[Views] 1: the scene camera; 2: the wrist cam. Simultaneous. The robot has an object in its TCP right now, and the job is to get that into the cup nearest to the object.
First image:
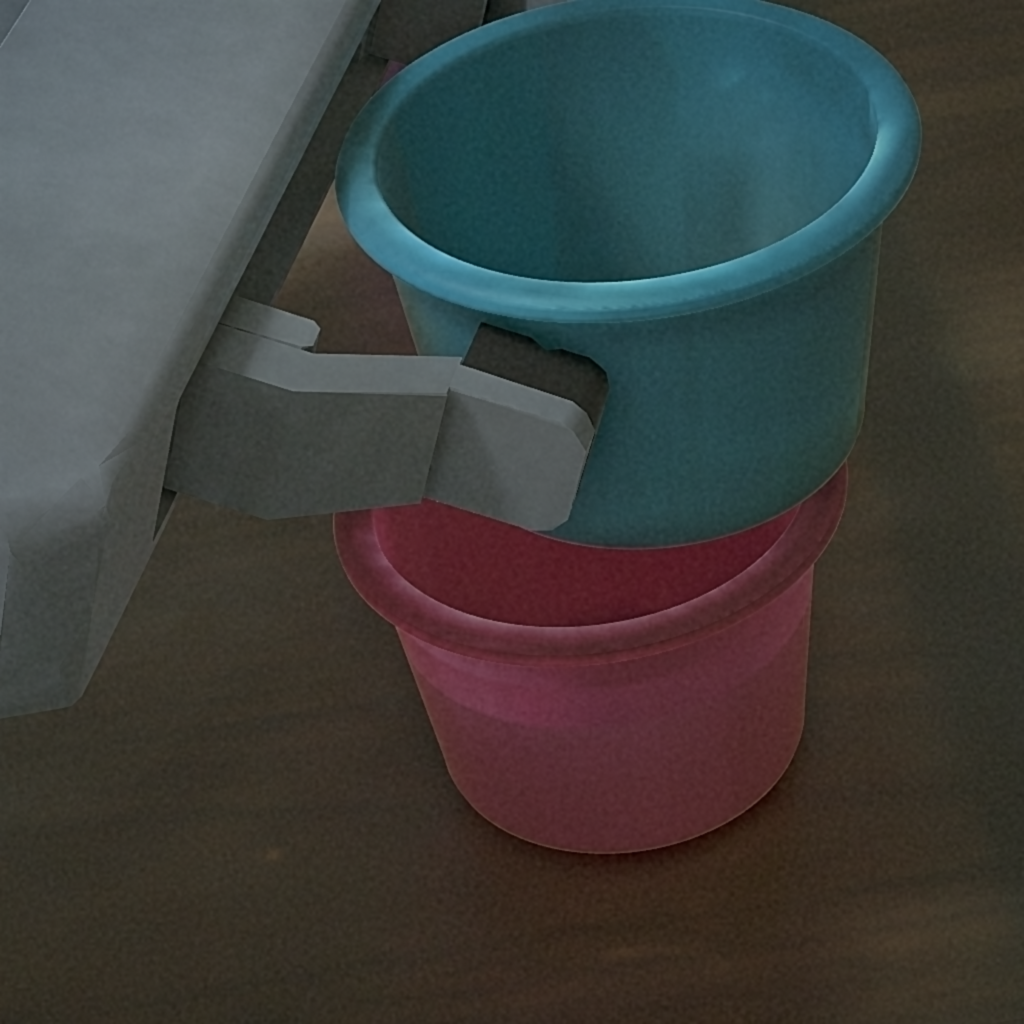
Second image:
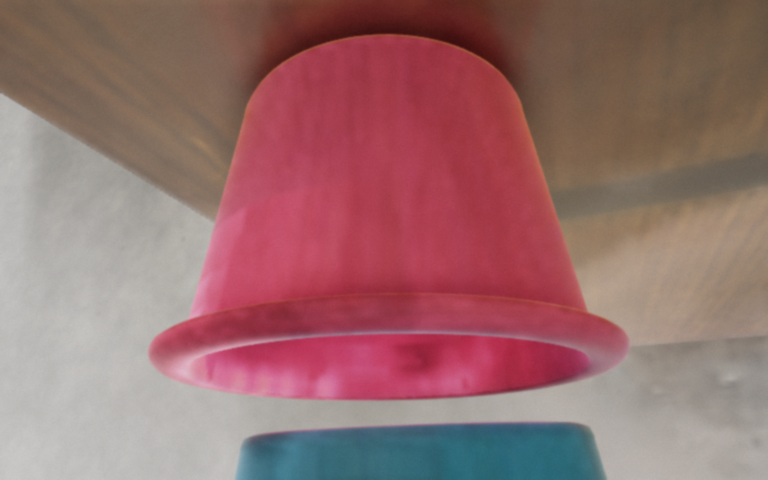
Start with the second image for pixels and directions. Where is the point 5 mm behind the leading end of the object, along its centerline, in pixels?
(415, 463)
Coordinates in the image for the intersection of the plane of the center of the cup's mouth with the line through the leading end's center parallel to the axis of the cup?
(412, 385)
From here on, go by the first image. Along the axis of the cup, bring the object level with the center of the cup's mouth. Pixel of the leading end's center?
(660, 465)
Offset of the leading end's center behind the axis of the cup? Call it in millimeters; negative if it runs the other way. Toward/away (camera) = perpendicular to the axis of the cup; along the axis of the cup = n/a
1.0
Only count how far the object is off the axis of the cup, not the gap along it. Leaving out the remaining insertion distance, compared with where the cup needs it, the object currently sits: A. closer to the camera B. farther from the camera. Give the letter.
B
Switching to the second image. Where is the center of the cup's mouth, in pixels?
(388, 378)
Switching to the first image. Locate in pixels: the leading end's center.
(655, 422)
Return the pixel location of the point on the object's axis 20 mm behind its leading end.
(642, 301)
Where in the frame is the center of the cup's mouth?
(587, 480)
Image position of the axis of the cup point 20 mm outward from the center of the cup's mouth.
(569, 363)
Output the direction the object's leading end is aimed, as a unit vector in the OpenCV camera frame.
[0.11, 0.78, 0.61]
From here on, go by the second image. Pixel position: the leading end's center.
(414, 431)
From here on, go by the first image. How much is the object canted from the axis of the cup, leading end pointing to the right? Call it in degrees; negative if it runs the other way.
-1
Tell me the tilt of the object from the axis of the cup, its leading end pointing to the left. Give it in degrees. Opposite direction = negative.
1
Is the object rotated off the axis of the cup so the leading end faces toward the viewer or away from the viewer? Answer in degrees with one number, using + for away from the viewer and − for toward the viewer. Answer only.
-1
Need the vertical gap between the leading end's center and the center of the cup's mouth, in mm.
7.5
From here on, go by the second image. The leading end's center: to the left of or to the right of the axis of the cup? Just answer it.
Right
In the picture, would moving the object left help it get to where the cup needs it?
Yes
